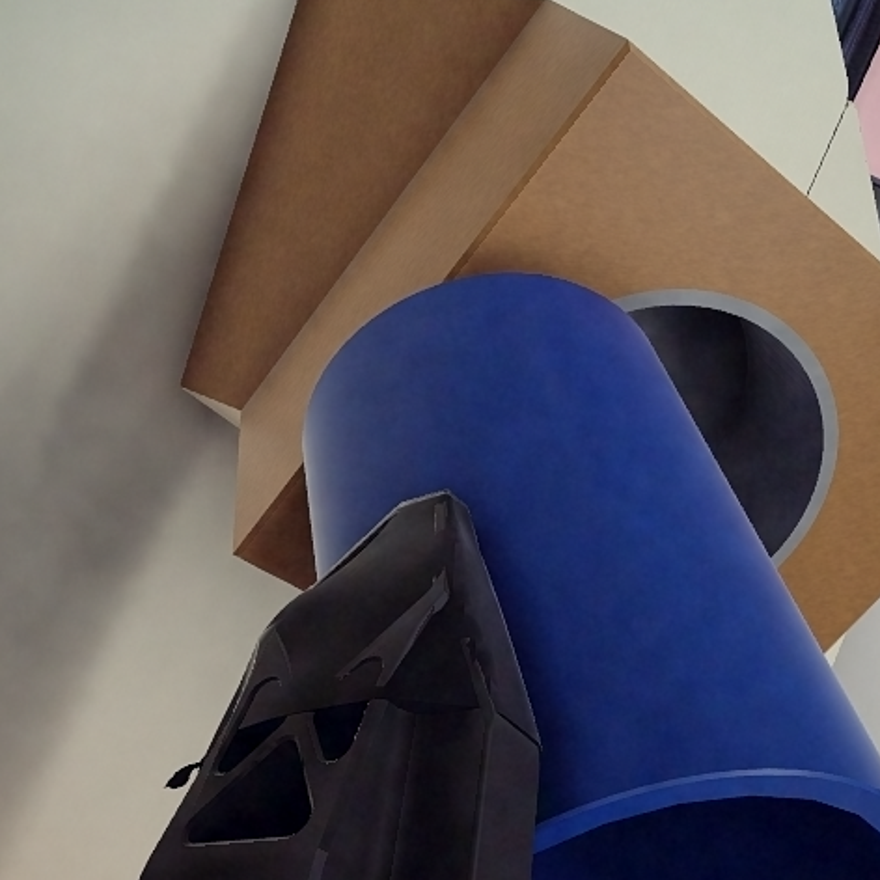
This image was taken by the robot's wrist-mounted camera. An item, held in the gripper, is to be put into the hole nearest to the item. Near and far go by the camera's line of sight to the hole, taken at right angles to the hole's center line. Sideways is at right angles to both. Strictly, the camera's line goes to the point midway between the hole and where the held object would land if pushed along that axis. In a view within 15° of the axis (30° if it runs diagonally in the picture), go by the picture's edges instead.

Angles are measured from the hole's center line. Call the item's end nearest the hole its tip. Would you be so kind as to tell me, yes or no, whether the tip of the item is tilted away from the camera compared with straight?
No

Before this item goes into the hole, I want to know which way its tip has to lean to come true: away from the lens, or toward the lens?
Away from the lens

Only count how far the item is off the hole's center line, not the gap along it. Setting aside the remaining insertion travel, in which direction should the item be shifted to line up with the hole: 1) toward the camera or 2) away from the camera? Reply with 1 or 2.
2

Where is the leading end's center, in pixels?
(488, 432)

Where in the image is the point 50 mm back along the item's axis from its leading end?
(583, 728)

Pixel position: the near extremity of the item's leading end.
(407, 295)

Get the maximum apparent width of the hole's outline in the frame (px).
359 px

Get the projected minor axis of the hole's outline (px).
298 px

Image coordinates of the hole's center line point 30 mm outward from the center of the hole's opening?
(723, 586)

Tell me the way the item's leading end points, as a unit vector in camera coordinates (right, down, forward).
[-0.21, -0.61, 0.76]

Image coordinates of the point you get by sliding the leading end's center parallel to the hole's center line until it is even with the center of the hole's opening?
(480, 412)

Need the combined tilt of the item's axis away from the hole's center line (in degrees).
11 deg
